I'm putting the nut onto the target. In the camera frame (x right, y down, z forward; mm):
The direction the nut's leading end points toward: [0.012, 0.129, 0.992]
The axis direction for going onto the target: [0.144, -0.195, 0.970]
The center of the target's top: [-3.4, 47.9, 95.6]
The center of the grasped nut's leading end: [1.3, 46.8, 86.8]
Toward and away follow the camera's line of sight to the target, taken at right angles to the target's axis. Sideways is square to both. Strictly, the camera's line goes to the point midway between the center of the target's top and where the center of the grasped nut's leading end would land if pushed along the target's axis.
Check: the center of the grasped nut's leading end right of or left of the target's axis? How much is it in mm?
right, 5.2 mm
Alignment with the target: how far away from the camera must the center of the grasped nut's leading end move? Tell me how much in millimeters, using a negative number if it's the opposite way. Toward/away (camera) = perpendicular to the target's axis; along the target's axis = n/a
3.9
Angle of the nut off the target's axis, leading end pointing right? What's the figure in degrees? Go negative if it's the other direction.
-3
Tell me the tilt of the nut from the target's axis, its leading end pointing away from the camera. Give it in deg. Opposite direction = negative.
20
